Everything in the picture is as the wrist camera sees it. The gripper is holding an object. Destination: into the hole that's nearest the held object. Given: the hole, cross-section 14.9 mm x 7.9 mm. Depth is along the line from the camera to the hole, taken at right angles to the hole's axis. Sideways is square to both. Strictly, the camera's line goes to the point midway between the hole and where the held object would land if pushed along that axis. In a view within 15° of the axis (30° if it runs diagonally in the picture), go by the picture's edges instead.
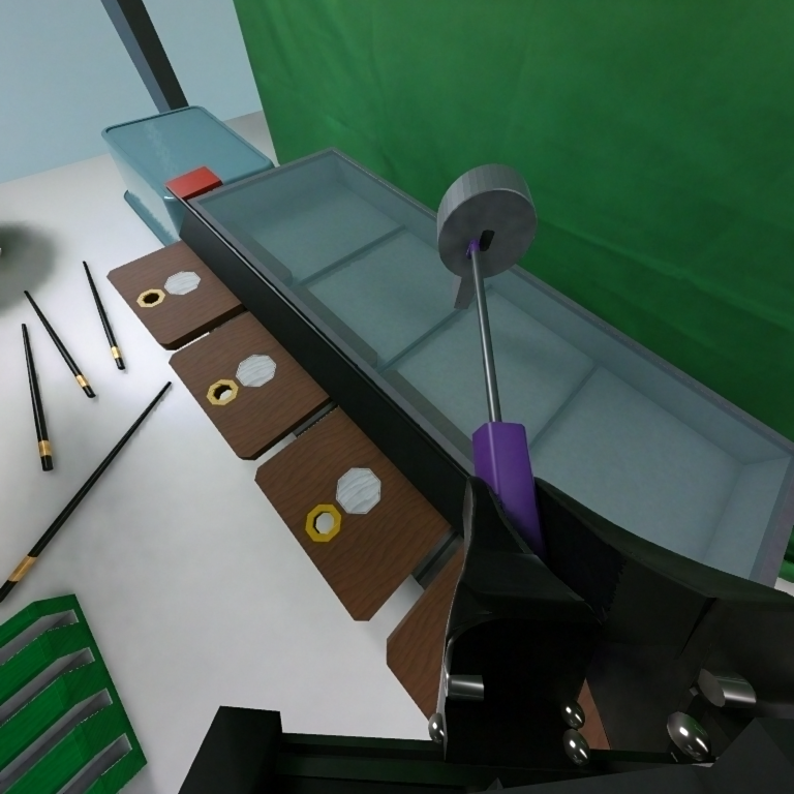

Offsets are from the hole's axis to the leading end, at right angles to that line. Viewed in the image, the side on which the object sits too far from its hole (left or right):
Left
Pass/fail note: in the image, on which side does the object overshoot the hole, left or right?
Left
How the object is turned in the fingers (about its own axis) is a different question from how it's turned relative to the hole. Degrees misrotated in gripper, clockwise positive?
+6°
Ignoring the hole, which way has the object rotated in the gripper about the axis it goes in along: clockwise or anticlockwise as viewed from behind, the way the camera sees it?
clockwise
